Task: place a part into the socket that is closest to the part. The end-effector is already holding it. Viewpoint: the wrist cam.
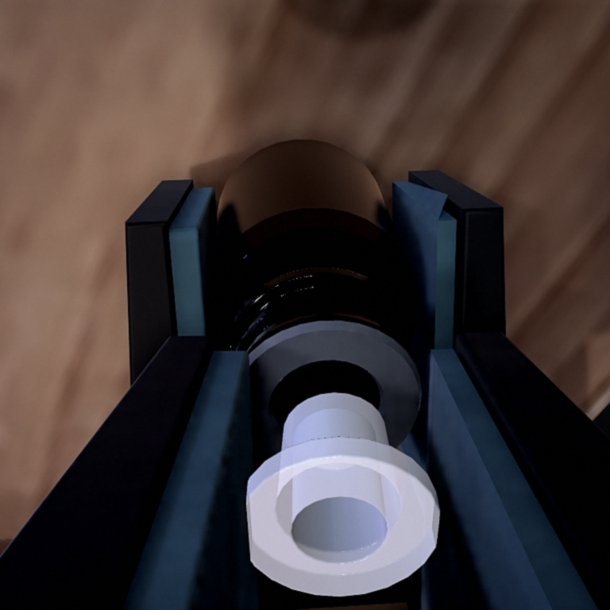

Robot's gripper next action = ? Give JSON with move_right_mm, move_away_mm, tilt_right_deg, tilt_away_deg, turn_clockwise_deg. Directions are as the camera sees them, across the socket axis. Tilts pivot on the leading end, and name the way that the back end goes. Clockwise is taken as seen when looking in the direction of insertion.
{"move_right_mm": -0.4, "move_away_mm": -1.8, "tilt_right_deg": 3, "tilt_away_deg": 0, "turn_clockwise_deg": 0}
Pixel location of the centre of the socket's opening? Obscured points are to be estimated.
(326, 407)
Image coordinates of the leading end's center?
(334, 432)
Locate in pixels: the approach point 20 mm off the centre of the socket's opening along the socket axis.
(349, 576)
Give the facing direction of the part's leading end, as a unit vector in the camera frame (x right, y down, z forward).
[0.00, -0.52, 0.85]
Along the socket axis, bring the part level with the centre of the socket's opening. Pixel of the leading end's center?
(332, 421)
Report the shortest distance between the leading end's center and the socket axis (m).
0.0018
